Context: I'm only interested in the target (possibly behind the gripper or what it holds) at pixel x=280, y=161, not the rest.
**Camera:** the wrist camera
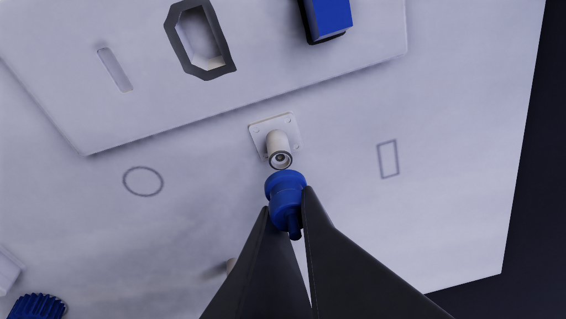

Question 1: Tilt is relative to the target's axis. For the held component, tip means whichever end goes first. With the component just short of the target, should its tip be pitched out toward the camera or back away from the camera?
Back away from the camera

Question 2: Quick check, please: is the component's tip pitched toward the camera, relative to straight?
Yes

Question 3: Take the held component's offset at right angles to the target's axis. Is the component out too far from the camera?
Yes
